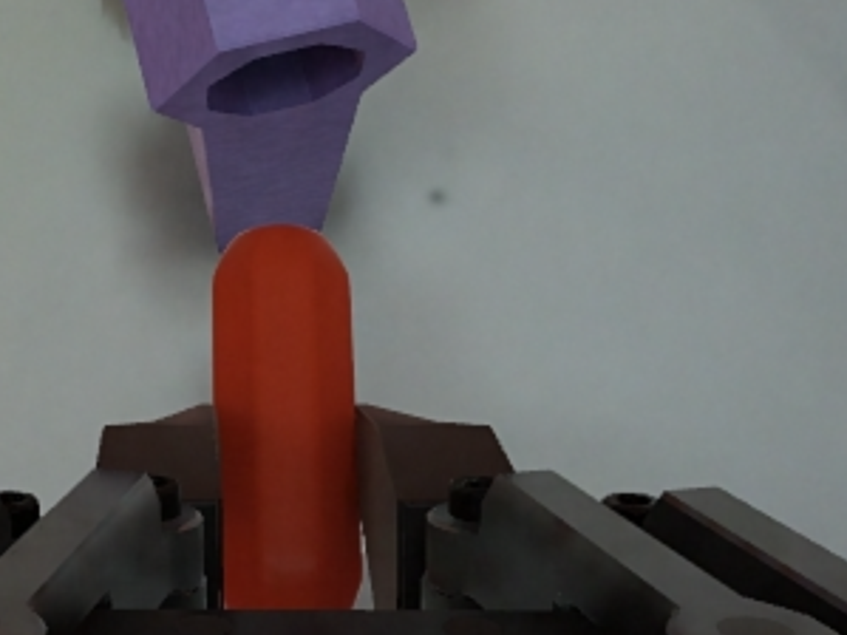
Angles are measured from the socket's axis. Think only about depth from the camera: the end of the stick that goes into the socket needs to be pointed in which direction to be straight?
Toward the camera

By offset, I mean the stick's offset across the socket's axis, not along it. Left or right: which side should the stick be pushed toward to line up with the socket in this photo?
right

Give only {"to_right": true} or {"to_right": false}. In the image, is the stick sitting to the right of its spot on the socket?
{"to_right": false}

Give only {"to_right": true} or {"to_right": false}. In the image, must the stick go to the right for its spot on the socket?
{"to_right": true}

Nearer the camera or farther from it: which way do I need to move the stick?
Nearer the camera.

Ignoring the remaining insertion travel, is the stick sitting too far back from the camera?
Yes.

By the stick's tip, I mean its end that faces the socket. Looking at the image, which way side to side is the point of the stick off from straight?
Right

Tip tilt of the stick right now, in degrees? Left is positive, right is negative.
-12°
